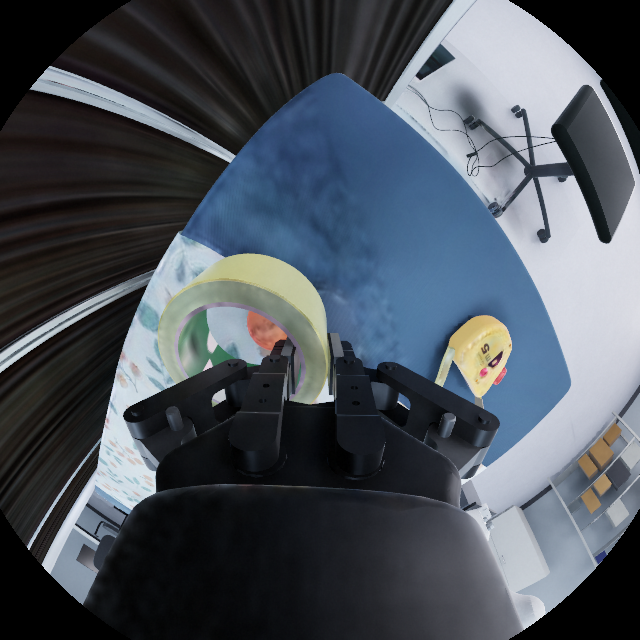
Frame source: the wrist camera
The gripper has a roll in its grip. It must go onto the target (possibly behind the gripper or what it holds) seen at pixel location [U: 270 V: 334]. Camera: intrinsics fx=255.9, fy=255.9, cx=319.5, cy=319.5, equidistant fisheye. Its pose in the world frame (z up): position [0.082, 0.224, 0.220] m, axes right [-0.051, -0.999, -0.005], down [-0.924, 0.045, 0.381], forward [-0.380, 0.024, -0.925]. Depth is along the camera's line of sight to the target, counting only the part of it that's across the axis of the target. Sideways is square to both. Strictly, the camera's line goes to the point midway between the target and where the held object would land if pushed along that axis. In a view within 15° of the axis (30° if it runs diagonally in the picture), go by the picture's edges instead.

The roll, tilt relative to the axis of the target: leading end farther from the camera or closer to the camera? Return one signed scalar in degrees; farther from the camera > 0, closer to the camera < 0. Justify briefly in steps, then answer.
If it were straight, the roll would be seen about 28° from end-on
It's seen about 33° from end-on
Its tail end leans 33 - 28 = 5° farther from the camera, so its leading end points closer to the camera
Final answer: -5
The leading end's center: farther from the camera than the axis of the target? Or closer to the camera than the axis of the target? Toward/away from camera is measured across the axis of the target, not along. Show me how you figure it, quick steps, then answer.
Leading end at [254, 324], target at [270, 334]
Gap along the axis ≈ 8.0 mm
Pushed straight on, it lands at [256, 319]
Its miss has a component of 6.6 px closer to the camera
Scale that way ≈ 1.18 px/mm
Offset = 6.6 / 1.18 = 5.6 mm
Final answer: closer
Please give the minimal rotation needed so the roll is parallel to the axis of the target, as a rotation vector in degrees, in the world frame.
[0, 7, 0]
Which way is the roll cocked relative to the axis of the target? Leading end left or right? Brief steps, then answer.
Leading end at [254, 324]
30 mm back along its center line: [243, 348]
If it were straight, that would be at [242, 343]
The difference has a component of 2.7 px right
At about 1.61 px/mm, that's 2.7 / 1.61 = 1.7 mm
Its tail end leans asin(1.7 / 30) = 3° that way, so its leading end points left
Final answer: left
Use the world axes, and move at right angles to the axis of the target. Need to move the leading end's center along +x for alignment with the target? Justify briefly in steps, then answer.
Move right ≈ 14.1 mm, along [-0.53, -0.85, 0.00]
Move farther from the camera ≈ 5.5 mm, along [-0.85, 0.53, 0.00]
x: 14.1 × -0.53 + 5.5 × -0.85 = -12.1 mm
Final answer: no
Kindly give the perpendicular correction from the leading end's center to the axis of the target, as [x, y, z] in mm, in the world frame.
[-12.2, -9.0, 0.0]
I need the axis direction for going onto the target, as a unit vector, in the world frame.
[0.00, 0.00, -1.00]
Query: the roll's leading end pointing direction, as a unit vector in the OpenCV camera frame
[0.00, -0.48, 0.88]
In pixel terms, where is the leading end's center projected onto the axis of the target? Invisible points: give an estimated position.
[268, 339]
